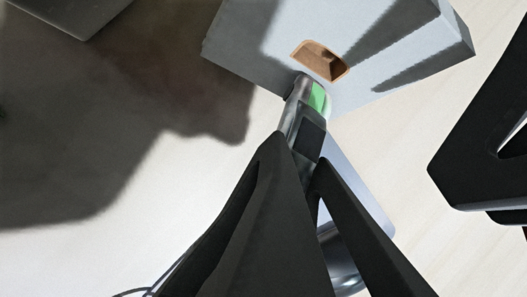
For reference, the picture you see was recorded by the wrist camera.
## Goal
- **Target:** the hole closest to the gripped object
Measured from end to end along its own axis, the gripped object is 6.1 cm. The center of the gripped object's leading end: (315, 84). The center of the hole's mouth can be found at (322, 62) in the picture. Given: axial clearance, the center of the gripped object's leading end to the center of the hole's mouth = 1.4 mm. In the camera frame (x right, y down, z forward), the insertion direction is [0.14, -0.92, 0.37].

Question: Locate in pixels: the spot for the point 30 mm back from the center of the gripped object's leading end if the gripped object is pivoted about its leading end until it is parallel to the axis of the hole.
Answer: (312, 138)

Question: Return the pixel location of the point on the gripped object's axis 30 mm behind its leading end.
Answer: (298, 135)

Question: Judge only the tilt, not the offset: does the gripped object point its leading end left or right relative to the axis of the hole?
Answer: Right

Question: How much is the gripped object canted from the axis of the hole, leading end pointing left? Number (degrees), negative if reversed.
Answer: -12

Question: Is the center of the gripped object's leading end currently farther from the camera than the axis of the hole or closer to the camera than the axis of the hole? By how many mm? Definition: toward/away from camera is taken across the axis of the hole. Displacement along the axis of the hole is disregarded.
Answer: Farther, 13.5 mm

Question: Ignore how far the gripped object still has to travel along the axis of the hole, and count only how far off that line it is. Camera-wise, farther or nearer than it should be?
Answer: Farther

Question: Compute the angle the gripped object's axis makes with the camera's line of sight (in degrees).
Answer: 50 degrees

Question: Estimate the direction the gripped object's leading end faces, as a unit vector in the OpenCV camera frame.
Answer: [0.34, -0.87, 0.35]

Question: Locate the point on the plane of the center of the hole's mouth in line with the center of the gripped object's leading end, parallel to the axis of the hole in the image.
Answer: (315, 82)

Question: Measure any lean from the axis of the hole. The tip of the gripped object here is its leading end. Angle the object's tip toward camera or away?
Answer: toward

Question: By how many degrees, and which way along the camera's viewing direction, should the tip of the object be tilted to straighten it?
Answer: 3° toward the camera

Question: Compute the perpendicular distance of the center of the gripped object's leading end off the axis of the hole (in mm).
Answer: 13.7 mm
